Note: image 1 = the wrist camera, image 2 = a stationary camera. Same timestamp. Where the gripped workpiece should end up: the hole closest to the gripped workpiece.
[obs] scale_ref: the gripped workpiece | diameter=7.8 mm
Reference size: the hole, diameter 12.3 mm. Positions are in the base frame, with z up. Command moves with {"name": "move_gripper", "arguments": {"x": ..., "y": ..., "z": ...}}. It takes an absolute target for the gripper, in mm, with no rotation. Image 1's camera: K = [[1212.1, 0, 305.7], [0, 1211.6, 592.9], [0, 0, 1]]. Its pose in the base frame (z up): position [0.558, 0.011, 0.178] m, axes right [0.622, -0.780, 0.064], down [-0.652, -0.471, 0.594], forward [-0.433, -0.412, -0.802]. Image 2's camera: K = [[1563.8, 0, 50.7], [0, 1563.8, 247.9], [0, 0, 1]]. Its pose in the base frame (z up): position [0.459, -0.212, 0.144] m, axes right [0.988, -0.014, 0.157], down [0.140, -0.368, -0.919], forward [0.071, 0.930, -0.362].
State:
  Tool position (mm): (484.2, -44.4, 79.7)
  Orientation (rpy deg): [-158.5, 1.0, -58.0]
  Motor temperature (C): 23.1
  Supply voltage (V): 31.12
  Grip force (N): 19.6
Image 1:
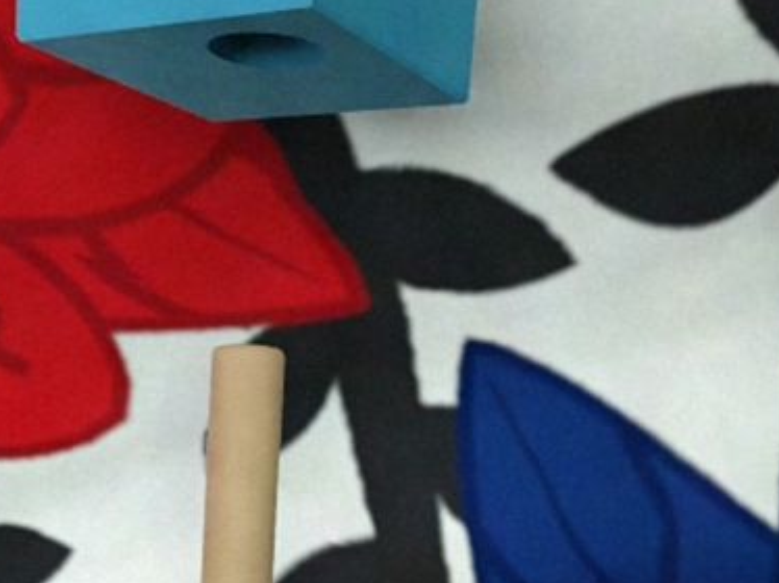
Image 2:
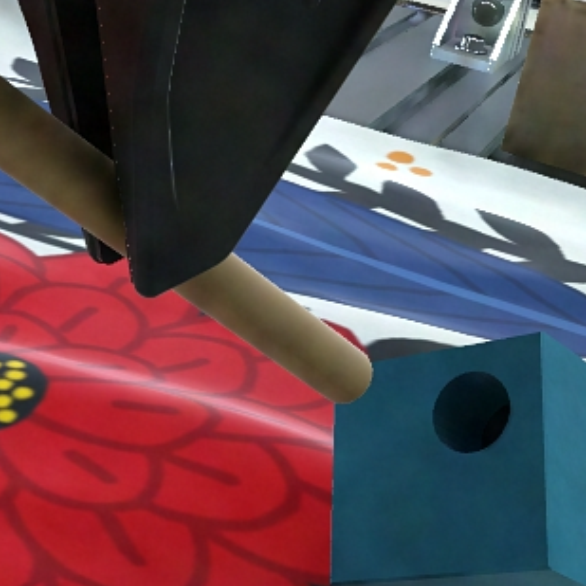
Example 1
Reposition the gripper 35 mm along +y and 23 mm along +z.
{"name": "move_gripper", "arguments": {"x": 484.2, "y": -9.4, "z": 102.7}}
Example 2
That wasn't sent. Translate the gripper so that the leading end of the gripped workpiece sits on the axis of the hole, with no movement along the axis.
{"name": "move_gripper", "arguments": {"x": 485.9, "y": -43.2, "z": 83.6}}
